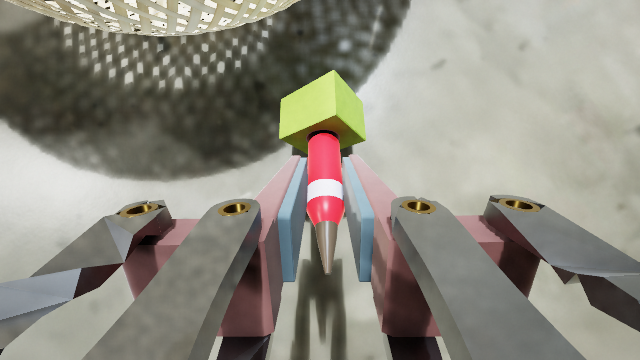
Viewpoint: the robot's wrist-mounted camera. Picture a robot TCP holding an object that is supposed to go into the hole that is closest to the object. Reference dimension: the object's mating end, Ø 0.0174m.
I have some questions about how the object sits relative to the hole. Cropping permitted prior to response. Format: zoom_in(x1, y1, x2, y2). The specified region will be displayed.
zoom_in(270, 70, 440, 240)
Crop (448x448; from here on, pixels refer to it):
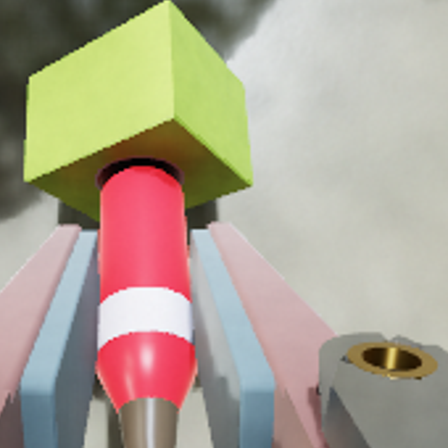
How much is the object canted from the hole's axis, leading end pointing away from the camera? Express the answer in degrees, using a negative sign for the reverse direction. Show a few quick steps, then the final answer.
If it were straight, the object would be seen about 61° from end-on
It's seen about 43° from end-on
Its back end leans 61 - 43 = 18° towards the camera, so its leading end points away from the camera
So: 18
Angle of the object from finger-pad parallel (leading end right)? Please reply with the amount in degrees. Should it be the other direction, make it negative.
-1
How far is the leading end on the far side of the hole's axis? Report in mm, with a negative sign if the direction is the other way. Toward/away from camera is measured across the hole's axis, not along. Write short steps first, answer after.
Leading end at (141, 193), hole at (139, 180)
Gap along the axis ≈ 3.4 mm
Pushed straight in, it lands at (141, 179)
Its miss has a component of 1.3 px towards the camera
Scale that way ≈ 2.33 px/mm
Offset = 1.3 / 2.33 = 0.6 mm
So: -0.6
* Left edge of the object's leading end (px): (102, 194)
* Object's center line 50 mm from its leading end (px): (148, 400)
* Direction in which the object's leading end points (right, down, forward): [-0.01, -0.78, 0.62]
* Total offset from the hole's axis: 0.7 mm
